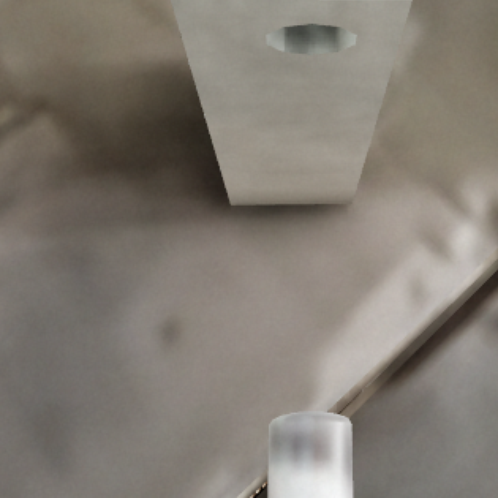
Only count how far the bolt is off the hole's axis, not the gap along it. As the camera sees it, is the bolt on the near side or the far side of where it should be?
the far side
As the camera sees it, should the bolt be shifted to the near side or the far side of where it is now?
the near side
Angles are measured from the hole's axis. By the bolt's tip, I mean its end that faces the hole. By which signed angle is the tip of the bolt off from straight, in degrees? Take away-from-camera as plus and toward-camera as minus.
+4°
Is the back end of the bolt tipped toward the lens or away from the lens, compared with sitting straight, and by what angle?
Toward the lens, 4°
